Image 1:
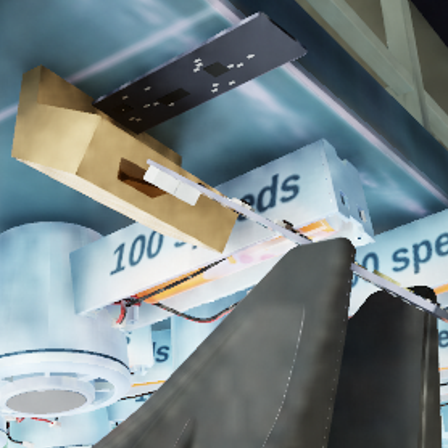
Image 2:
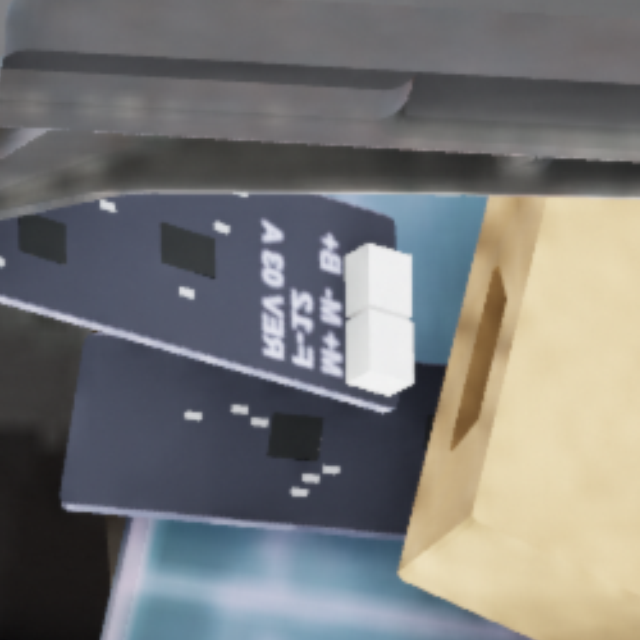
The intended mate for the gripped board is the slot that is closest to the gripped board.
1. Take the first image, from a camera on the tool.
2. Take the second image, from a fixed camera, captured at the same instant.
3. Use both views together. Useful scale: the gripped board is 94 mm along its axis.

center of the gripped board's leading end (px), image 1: (173, 184)
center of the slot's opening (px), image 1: (145, 182)
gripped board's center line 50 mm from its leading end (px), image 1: (291, 247)
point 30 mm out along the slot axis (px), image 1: (235, 206)
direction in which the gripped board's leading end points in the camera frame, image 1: [-0.49, -0.20, 0.85]
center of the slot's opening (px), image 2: (483, 350)
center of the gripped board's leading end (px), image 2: (405, 309)
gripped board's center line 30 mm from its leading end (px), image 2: (141, 229)
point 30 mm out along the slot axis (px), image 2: (201, 218)
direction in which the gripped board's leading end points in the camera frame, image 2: [0.81, 0.22, 0.54]
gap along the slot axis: 0.0079 m
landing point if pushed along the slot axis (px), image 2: (478, 343)
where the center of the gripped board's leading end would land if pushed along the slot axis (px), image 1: (151, 178)
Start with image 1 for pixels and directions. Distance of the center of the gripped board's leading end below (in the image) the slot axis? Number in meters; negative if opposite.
-0.0013
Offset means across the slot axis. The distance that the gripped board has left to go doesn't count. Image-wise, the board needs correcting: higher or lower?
Lower
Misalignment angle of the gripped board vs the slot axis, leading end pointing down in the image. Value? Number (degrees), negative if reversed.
-7
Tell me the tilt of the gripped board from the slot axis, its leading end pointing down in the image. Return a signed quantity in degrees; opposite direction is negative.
-7
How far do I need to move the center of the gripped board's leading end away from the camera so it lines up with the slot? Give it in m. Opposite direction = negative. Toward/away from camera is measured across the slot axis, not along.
-0.0019
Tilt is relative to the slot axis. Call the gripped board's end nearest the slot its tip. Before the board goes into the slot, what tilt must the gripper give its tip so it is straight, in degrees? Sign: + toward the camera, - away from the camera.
+17°
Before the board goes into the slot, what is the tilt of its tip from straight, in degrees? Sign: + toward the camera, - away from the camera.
-17°
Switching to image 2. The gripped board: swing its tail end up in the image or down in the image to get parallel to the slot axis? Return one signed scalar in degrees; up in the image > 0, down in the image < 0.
7
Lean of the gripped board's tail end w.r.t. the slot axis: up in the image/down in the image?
down
